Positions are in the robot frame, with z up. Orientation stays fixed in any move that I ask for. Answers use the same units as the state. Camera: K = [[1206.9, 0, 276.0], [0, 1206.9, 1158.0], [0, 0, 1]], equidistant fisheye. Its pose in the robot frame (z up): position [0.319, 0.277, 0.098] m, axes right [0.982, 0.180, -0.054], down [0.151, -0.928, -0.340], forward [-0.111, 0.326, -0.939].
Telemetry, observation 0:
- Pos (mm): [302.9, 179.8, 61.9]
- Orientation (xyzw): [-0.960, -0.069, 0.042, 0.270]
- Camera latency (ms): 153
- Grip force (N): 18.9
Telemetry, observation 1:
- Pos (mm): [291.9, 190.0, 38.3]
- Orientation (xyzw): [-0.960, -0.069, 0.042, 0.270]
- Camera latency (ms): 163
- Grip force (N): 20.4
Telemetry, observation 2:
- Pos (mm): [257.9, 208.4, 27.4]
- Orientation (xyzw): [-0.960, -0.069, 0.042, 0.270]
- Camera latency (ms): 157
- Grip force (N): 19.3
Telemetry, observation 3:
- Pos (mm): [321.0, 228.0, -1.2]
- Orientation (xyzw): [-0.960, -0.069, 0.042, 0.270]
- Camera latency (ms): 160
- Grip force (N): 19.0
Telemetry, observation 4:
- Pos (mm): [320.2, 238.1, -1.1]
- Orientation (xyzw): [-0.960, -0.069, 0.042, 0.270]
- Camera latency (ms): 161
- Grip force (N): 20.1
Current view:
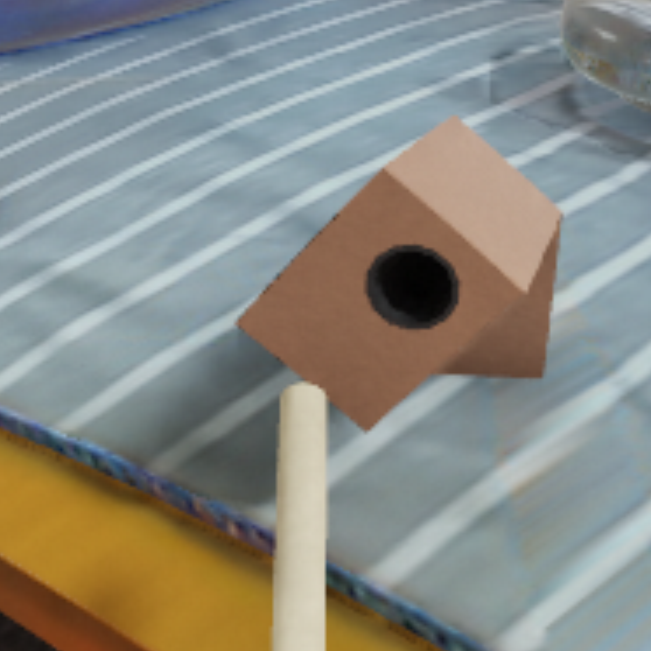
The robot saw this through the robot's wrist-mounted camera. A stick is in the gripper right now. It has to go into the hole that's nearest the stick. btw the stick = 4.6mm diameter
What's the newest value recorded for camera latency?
161 ms
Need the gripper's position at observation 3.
[321.0, 228.0, -1.2]
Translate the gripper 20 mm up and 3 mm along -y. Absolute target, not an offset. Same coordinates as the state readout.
[320.2, 235.1, 18.9]
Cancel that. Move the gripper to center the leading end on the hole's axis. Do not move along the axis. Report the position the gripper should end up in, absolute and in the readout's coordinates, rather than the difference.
[327.2, 239.0, 5.8]
